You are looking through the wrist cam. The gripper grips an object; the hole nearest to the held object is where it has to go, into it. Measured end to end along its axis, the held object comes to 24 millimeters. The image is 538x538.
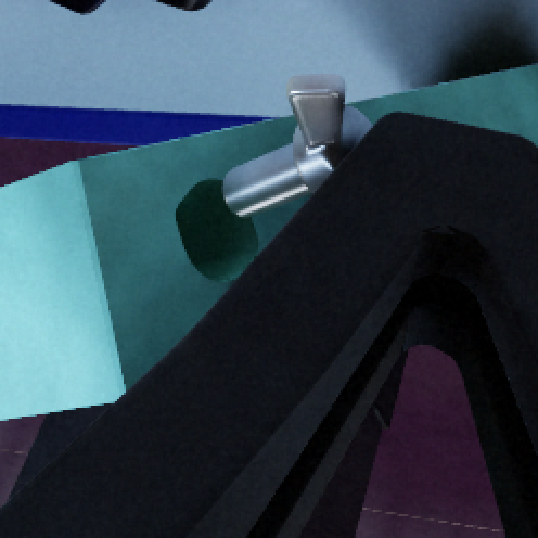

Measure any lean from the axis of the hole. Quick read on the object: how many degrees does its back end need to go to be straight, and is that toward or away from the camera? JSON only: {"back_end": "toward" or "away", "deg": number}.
{"back_end": "toward", "deg": 3}

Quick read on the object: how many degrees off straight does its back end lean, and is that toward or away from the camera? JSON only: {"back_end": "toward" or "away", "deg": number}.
{"back_end": "away", "deg": 3}

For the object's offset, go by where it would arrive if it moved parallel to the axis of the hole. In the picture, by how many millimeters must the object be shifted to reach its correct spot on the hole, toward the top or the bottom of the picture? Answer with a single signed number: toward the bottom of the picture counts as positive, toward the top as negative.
+2.6 mm

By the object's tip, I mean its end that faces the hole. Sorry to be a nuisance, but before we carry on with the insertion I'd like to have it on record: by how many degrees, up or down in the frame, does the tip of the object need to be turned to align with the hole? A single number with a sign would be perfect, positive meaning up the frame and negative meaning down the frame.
+4°
